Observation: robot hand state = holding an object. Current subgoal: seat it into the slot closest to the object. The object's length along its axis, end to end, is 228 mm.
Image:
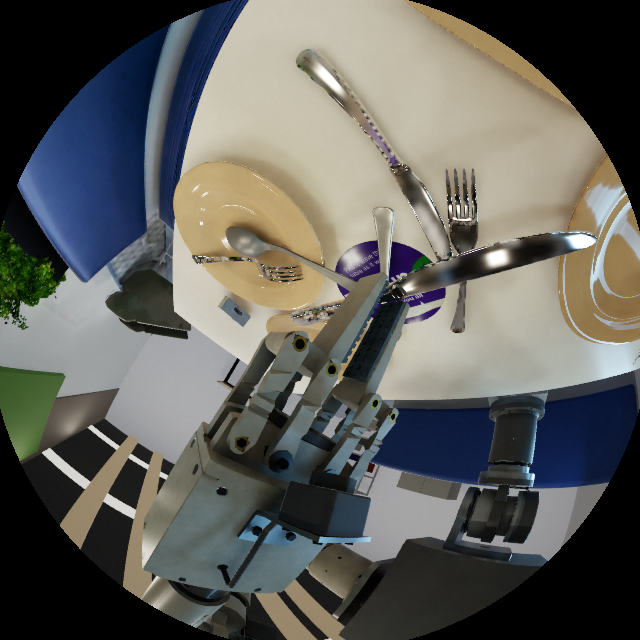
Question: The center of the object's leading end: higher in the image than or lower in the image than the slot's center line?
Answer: higher

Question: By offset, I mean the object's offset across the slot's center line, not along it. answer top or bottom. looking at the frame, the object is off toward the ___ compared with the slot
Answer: top

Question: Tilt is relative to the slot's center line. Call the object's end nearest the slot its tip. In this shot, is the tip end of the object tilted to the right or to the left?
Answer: It's tilted to the left.

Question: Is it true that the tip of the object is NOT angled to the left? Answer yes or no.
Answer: no

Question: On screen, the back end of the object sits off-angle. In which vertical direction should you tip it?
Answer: Down

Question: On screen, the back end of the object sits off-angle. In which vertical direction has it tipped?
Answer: Up

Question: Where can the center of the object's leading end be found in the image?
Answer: (295, 320)

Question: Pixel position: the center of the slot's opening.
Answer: (238, 311)

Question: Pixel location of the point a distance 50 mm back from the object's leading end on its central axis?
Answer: (329, 310)

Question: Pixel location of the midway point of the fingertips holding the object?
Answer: (383, 295)

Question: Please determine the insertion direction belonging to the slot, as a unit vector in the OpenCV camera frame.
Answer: [-0.56, -0.12, 0.82]

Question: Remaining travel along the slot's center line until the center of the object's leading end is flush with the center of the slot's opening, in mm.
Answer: Unclear from nearly end-on: probably 211 to 255 mm. A look from the side would help.

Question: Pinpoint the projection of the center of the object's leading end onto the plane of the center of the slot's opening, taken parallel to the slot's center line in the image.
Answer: (237, 305)

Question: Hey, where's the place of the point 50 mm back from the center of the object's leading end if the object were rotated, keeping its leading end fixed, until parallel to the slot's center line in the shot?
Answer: (325, 328)
